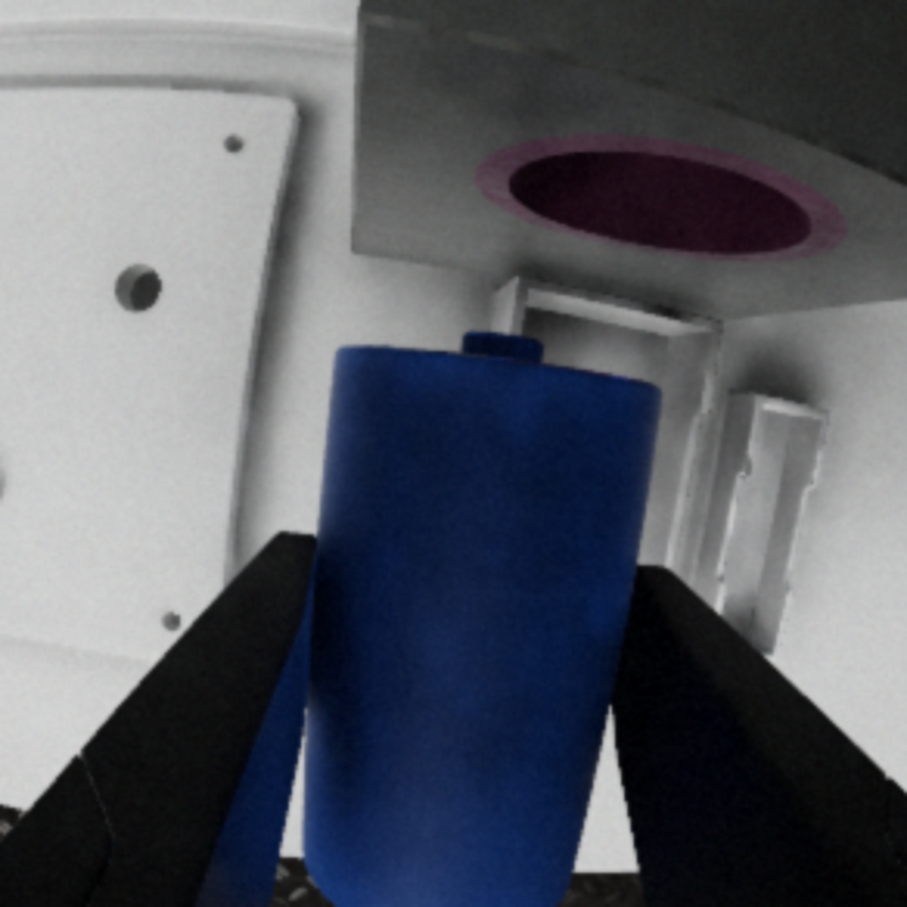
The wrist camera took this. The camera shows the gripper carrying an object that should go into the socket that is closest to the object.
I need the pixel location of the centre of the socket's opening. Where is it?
(659, 210)
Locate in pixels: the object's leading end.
(503, 336)
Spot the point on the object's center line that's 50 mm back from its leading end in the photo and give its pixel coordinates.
(446, 784)
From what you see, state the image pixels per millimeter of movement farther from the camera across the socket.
2.7
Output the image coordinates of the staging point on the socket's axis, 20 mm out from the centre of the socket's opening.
(634, 385)
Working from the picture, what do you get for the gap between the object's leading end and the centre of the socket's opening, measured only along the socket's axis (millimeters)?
17.6 mm
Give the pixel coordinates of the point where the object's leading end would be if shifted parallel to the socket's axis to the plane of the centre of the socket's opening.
(529, 171)
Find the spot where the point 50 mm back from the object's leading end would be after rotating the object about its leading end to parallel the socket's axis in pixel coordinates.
(434, 788)
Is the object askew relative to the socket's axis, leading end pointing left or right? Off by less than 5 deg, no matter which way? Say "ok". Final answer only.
ok
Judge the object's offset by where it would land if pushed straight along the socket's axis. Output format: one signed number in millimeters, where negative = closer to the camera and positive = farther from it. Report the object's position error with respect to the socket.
-6.7
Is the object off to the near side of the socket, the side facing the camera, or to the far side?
near
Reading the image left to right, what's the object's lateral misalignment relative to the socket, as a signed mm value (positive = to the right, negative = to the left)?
-14.2 mm
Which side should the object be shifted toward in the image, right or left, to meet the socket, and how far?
Right, 14.2 mm
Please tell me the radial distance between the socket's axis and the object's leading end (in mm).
15.7 mm
